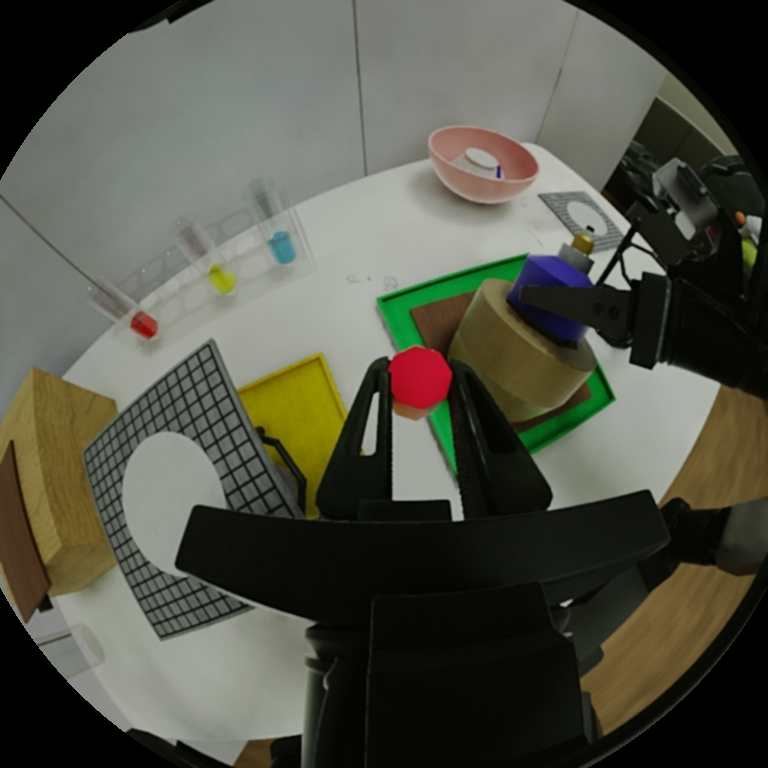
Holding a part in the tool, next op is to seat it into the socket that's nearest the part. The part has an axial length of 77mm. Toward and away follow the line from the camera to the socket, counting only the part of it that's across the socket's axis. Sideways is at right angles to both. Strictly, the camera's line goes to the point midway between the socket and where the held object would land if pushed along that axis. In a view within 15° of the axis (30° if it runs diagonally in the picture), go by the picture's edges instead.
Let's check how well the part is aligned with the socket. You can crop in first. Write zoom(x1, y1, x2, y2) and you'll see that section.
zoom(440, 160, 650, 370)
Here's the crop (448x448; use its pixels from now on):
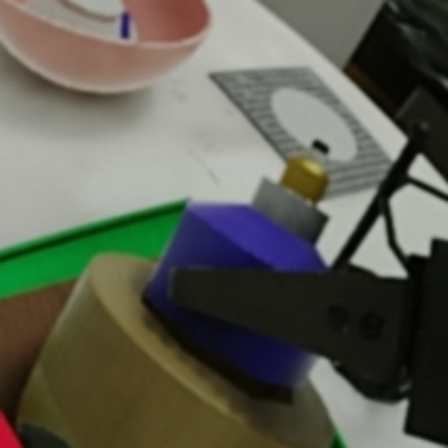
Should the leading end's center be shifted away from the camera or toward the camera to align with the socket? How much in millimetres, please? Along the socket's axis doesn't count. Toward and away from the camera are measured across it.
Hard to tell from this view: somewhere between 2 mm toward and 9 mm away. A closer look or another angle would help.
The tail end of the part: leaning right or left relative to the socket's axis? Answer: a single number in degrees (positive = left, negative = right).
+4
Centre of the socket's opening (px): (220, 339)
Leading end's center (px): (224, 330)
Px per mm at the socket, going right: 2.8
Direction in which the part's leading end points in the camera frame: [-0.26, 0.72, 0.64]
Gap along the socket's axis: 4 mm
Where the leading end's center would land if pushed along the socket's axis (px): (219, 338)
